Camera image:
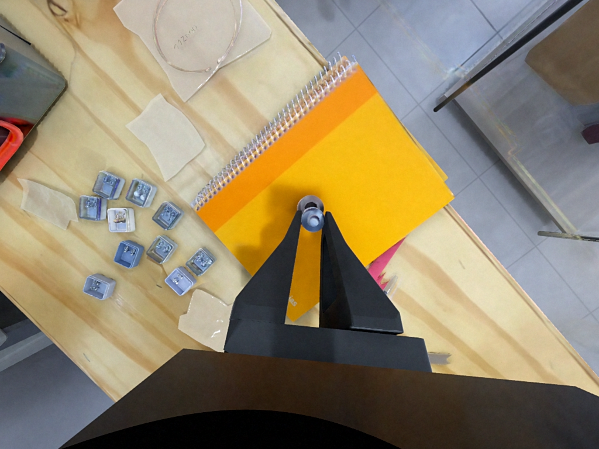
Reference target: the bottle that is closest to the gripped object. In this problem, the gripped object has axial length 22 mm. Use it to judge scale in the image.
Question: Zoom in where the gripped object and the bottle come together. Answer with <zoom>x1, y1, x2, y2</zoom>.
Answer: <zoom>270, 160, 370, 260</zoom>
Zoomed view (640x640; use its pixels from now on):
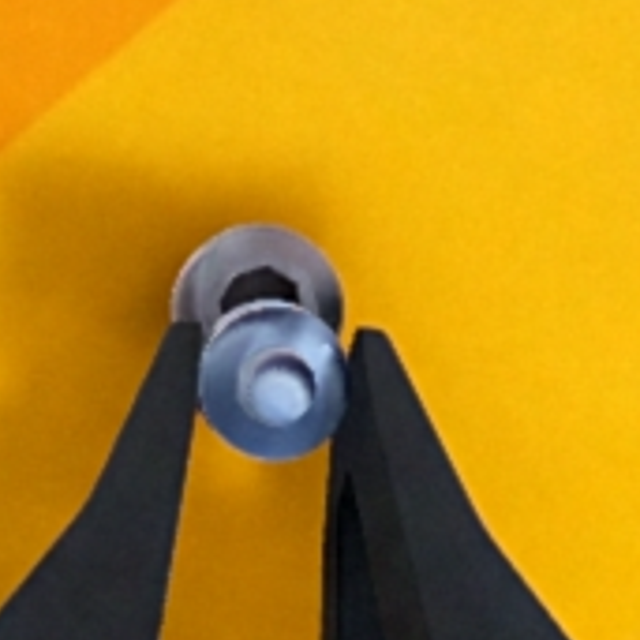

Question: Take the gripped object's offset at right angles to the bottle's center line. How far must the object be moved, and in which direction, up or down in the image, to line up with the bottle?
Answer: 8 mm up

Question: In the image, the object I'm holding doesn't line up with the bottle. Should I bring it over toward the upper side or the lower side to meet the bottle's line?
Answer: upper

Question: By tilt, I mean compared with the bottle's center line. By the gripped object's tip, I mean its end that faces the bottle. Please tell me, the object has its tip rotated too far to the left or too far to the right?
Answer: Too far to the left.

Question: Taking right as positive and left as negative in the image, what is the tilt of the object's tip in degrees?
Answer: -2°

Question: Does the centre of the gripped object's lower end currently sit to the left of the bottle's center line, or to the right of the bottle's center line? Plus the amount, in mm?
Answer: 1 mm right

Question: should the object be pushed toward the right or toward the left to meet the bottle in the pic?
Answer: toward the left

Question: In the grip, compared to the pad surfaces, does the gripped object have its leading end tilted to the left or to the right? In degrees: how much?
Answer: 1 degree right

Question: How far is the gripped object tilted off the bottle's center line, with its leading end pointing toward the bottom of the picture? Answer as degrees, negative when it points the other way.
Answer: +1

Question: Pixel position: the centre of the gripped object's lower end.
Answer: (269, 378)

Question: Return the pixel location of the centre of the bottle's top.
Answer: (261, 308)

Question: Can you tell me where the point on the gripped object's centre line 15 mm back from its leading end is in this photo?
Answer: (279, 386)

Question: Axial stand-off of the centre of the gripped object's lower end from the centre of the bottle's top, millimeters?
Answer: Unclear when looking along the axis: roughly 0 to 11 mm. A side view would settle it.

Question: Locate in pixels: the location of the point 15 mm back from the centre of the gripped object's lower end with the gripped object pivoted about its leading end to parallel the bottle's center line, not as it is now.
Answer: (273, 388)
